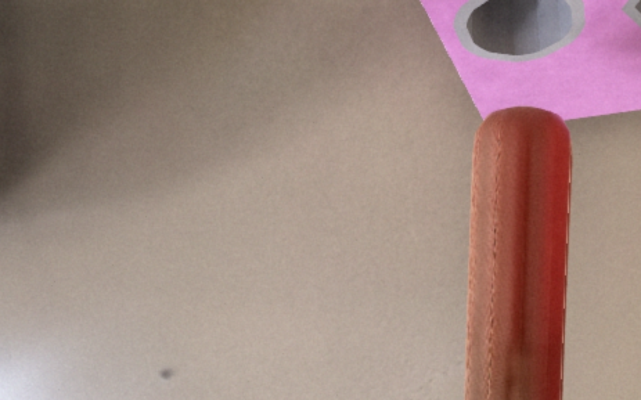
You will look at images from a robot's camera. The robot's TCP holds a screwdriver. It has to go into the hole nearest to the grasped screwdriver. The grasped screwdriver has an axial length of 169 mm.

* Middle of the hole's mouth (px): (520, 25)
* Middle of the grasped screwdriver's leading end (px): (525, 110)
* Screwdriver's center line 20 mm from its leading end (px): (520, 223)
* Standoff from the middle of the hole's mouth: 16.0 mm
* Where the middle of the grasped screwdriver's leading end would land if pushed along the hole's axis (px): (518, 25)
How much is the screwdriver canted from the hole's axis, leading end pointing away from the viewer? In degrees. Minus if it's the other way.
-5
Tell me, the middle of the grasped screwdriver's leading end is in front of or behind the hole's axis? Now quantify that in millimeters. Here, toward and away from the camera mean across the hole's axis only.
0.2 mm in front
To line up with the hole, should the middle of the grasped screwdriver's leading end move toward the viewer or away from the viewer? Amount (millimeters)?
0.2 mm away
